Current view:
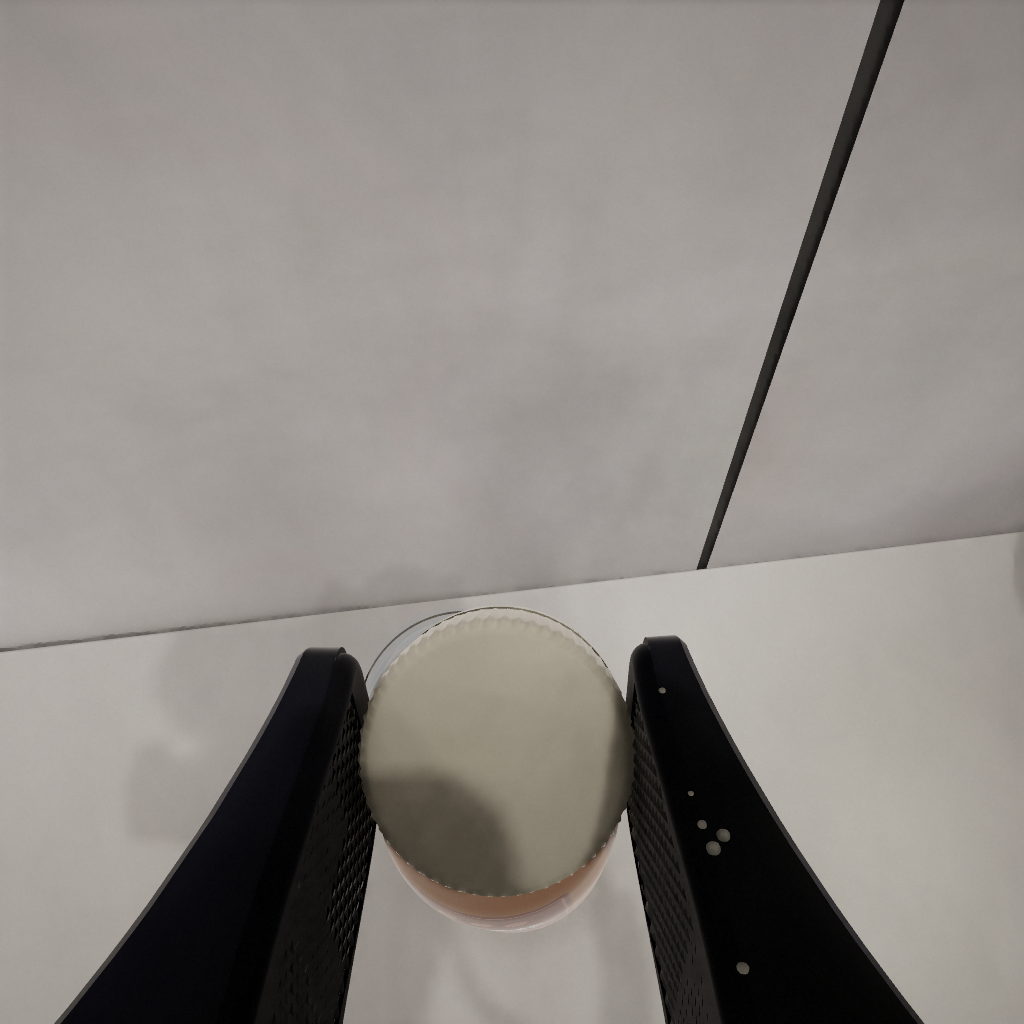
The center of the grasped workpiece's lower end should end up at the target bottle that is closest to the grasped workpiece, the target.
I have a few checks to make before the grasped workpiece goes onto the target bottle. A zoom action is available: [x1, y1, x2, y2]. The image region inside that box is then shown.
[220, 530, 690, 1000]
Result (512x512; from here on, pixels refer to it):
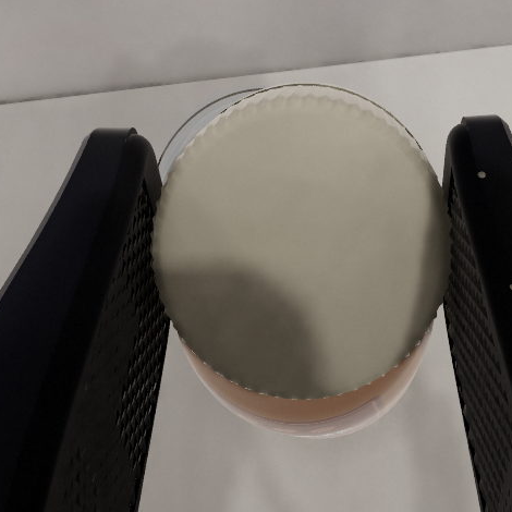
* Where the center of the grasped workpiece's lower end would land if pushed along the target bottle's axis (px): (311, 232)
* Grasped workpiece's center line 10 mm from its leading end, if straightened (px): (299, 194)
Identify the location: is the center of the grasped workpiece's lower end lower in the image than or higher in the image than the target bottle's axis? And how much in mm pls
8 mm lower
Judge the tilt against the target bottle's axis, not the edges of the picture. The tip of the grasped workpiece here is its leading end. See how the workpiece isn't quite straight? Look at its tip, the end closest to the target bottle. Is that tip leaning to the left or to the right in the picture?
Left
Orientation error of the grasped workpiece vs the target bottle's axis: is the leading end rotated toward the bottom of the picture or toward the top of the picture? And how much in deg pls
25° up
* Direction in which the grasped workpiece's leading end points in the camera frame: [0.02, 0.04, 1.00]
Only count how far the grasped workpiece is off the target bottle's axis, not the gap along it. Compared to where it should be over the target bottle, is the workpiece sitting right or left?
right
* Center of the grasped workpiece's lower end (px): (306, 215)
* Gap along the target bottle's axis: 9 mm
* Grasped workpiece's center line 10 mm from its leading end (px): (302, 235)
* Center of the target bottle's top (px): (252, 174)
